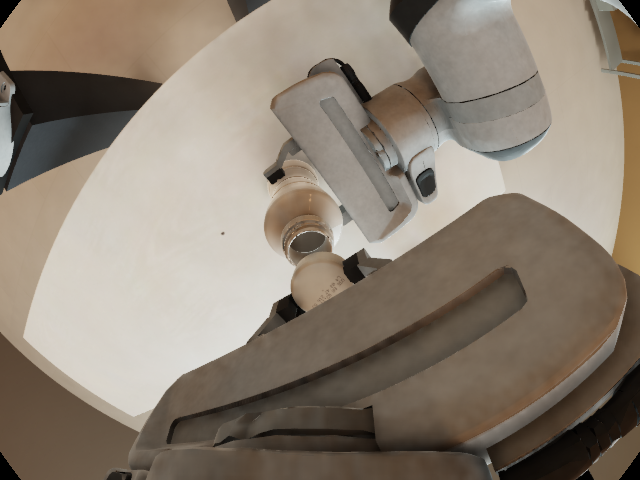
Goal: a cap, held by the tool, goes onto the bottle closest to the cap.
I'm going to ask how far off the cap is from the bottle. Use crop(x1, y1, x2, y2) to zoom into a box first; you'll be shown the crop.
crop(260, 210, 400, 350)
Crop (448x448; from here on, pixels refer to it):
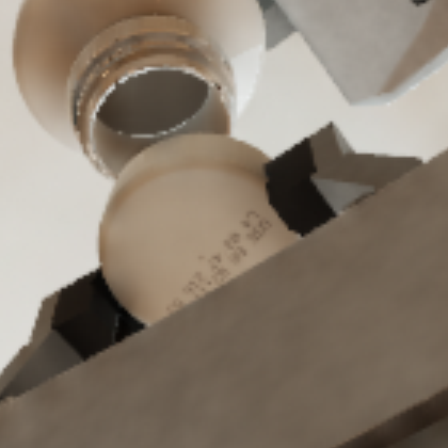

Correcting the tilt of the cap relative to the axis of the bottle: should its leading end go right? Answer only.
No

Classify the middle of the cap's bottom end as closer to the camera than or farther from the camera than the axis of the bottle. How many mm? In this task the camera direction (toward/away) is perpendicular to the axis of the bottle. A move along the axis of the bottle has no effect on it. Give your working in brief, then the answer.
Leading end at [203, 225], bottle at [161, 130]
Gap along the axis ≈ 28.9 mm
Pushed straight on, it lands at [180, 149]
Its miss has a component of 23.0 px farther from the camera
Scale that way ≈ 3.85 px/mm
Offset = 23.0 / 3.85 = 6.0 mm
=> Farther, 6.0 mm

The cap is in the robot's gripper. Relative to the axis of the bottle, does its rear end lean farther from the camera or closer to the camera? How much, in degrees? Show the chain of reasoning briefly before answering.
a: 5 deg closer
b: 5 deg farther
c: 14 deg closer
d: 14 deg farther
Leading end at [203, 225]
10 mm back along its center line: [200, 249]
If it were straight, that would be at [213, 257]
The difference has a component of 9.8 px closer to the camera
At about 4.15 px/mm, that's 9.8 / 4.15 = 2.4 mm
Its rear end leans asin(2.4 / 10) = 14° that way, so its leading end points farther from the camera
=> c
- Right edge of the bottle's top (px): [234, 110]
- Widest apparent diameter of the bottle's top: 151 px
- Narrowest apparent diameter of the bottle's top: 129 px
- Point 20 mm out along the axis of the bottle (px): [174, 181]
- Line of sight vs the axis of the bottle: 31 deg
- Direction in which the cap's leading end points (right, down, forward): [0.07, -0.29, 0.95]
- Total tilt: 17 deg
